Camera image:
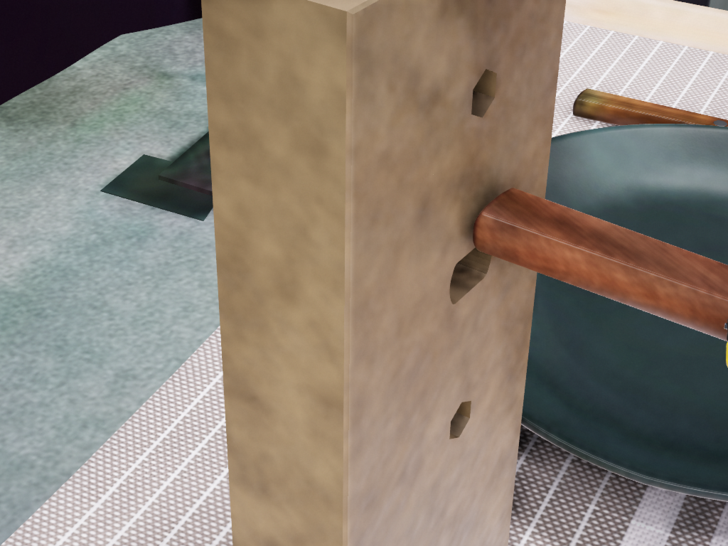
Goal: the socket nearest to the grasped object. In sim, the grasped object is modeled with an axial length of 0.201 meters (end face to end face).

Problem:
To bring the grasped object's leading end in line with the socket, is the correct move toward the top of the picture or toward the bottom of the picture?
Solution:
Down
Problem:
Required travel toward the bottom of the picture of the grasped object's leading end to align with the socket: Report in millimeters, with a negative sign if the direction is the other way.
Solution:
12
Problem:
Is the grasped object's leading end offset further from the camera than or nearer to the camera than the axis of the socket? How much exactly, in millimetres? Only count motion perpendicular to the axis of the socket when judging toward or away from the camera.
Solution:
4 mm nearer
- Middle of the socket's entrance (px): x=471, y=270
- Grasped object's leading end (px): x=485, y=215
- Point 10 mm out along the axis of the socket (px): x=512, y=285
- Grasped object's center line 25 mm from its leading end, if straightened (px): x=593, y=253
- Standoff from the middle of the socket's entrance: 1 mm
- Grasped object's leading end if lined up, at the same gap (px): x=473, y=271
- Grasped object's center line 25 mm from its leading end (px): x=593, y=253
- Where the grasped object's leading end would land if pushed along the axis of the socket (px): x=483, y=214
